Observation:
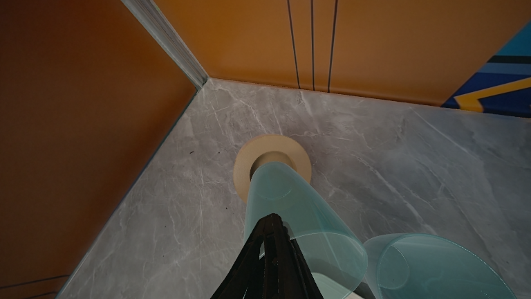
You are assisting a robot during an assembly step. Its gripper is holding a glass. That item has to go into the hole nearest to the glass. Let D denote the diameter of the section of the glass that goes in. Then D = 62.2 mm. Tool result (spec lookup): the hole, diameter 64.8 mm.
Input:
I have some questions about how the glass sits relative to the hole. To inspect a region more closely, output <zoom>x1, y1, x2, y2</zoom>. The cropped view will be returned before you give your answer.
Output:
<zoom>170, 110, 320, 260</zoom>
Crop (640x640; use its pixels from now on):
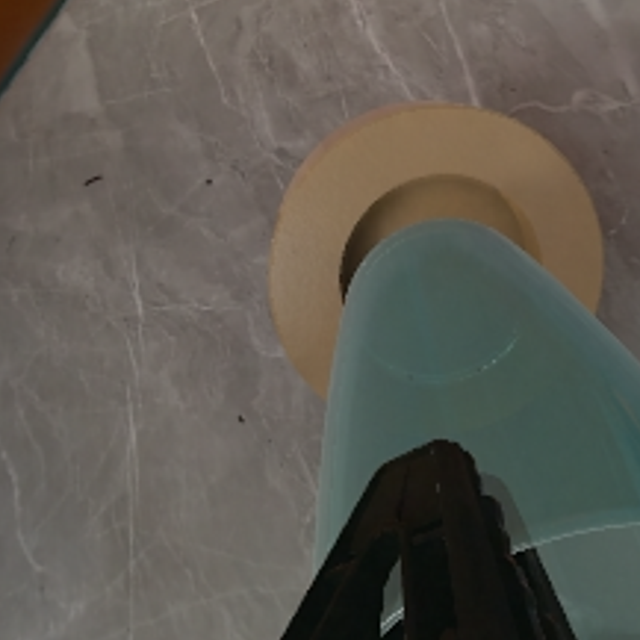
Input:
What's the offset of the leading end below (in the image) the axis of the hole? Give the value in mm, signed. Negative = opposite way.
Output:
5.3
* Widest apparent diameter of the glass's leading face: 186 px
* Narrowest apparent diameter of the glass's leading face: 158 px
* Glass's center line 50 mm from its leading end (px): [479, 415]
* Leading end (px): [439, 301]
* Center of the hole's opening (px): [443, 276]
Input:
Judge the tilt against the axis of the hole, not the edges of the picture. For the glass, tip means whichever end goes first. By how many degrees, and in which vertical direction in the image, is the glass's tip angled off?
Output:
12° up
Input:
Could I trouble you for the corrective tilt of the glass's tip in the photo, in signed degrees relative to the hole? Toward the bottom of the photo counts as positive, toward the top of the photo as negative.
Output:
+12°
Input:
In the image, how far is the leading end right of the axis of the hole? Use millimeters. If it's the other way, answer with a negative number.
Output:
-2.8
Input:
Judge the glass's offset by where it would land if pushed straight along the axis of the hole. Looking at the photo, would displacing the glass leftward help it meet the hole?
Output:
No
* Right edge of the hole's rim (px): [542, 271]
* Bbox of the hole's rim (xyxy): [339, 174, 542, 373]
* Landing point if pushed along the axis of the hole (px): [434, 292]
